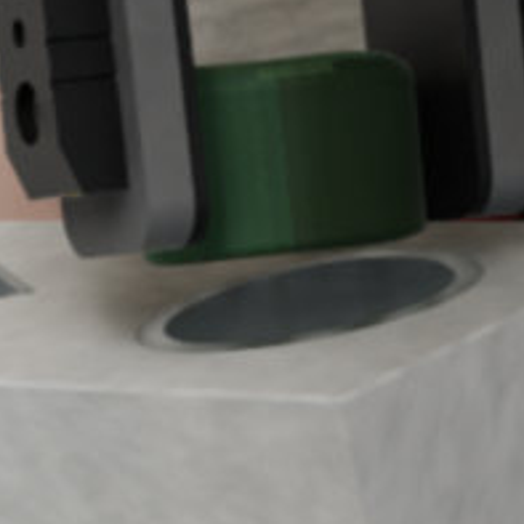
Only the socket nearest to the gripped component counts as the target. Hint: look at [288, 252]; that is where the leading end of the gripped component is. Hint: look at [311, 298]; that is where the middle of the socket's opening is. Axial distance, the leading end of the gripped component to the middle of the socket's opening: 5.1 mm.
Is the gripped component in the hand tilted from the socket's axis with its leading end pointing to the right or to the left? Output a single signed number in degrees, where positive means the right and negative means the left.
-6
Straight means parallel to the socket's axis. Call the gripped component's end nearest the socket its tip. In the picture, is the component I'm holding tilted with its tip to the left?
Yes
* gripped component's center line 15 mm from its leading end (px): [273, 109]
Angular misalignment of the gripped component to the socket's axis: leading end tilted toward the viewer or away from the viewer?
toward
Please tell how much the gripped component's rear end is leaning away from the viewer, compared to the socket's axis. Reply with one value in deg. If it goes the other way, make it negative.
11
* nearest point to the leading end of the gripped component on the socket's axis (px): [301, 251]
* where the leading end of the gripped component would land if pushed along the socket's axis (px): [298, 299]
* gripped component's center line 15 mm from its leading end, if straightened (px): [260, 113]
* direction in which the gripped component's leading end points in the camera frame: [0.10, 0.99, -0.02]
